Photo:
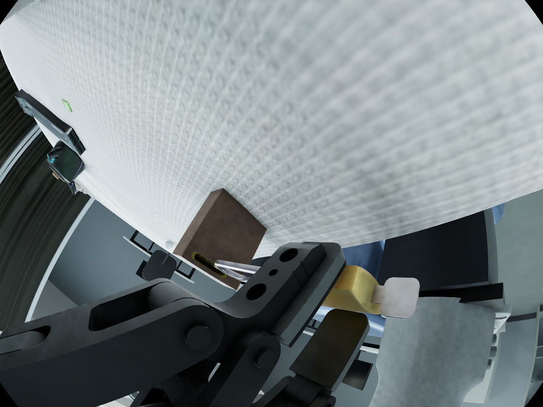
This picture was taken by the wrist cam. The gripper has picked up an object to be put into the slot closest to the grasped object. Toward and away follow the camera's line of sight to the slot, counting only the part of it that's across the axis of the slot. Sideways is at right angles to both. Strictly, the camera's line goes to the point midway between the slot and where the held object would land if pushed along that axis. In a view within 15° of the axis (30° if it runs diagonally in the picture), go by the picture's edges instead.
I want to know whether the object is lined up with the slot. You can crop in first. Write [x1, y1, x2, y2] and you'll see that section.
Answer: [120, 167, 360, 407]
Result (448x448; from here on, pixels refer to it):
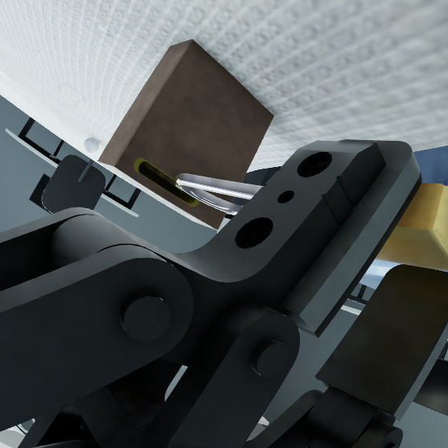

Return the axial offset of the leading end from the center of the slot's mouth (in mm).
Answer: 21 mm

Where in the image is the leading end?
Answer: [192, 191]

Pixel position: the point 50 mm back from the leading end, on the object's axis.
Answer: [284, 211]

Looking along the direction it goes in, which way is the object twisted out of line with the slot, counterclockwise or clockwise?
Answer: It's twisted 2° counterclockwise out of line.

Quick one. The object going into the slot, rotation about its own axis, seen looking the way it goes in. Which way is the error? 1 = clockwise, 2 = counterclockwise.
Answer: 2

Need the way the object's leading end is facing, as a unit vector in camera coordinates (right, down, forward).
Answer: [-0.69, 0.11, 0.71]

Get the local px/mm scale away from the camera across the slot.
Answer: 2.1

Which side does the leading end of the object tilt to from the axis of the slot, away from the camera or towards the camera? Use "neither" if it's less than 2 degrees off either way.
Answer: neither

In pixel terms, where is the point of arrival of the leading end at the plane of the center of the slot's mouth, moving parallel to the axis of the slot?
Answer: [167, 184]

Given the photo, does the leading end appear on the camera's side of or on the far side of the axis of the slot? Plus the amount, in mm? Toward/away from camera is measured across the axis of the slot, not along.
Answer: 0 mm

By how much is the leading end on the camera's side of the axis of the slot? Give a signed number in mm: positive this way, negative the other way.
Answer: 0

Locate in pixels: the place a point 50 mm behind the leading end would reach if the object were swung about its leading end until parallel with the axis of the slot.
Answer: [281, 213]

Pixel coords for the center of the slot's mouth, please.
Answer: [168, 183]

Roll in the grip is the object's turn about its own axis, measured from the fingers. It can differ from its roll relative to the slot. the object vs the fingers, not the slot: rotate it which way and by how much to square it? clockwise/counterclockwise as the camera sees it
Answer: clockwise, 21°

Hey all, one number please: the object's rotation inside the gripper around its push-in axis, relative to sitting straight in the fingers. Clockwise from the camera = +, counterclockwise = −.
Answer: -21°

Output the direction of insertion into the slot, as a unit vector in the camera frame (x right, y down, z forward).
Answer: [-0.67, 0.10, 0.73]
